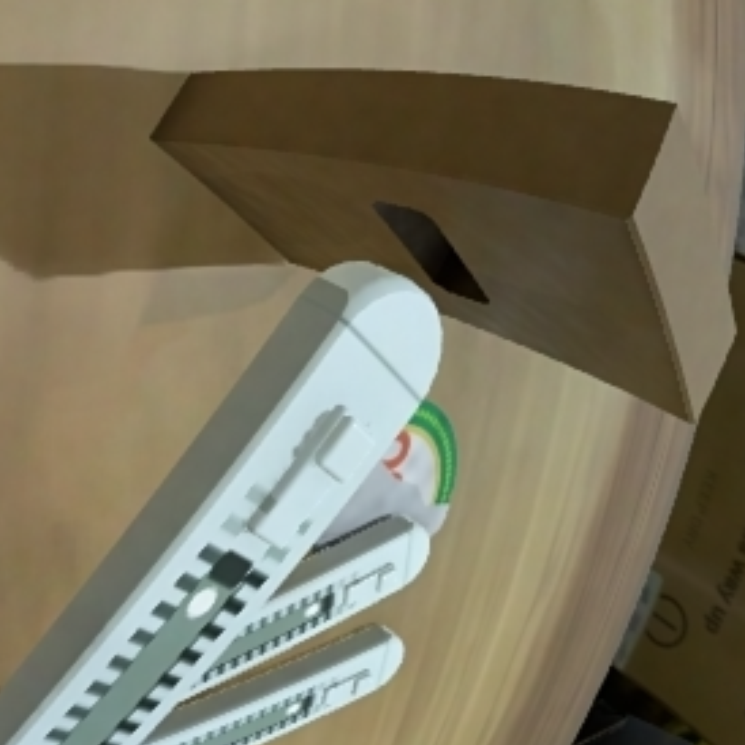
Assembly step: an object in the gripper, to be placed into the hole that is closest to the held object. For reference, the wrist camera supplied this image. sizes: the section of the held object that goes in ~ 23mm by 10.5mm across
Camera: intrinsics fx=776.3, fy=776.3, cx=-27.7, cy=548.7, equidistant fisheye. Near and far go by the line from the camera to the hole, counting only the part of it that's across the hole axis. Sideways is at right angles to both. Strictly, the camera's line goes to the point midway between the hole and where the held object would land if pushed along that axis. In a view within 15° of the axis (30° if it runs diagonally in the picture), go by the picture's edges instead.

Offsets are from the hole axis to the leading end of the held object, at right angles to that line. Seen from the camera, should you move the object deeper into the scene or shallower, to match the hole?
Deeper

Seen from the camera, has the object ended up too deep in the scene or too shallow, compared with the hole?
Too shallow

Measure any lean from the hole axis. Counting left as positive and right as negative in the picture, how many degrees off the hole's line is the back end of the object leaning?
4°

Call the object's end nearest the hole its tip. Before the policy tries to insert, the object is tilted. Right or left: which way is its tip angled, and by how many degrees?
Right, 4 degrees

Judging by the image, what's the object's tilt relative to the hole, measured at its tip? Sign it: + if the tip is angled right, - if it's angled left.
4°

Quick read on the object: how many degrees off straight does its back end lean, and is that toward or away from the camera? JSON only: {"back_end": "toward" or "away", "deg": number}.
{"back_end": "away", "deg": 4}
